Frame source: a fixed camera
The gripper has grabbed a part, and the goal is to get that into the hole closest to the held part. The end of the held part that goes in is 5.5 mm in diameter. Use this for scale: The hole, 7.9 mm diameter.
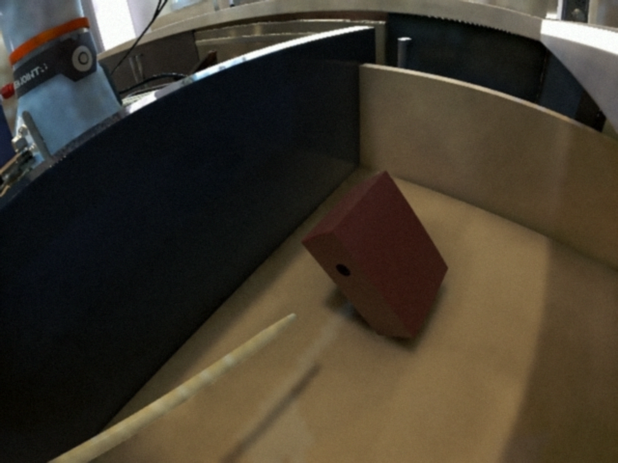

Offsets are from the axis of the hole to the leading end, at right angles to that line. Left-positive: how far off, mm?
3.9 mm

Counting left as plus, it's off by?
3.9 mm

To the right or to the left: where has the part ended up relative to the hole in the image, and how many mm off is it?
To the left, 3.9 mm

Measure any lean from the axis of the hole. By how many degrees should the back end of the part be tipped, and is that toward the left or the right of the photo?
11°, toward the right.

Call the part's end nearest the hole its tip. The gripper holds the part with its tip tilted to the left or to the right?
The tip is tilted to the right.

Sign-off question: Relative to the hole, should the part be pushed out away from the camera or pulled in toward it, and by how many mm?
Out away from the camera, 1.5 mm

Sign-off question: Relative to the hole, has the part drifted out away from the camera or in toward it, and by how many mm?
In toward the camera, 1.5 mm

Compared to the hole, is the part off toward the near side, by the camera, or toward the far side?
Toward the near side, 1.5 mm.

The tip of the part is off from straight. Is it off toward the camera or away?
away

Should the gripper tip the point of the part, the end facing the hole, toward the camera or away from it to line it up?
Toward the camera

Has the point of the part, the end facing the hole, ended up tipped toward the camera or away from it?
Away from it
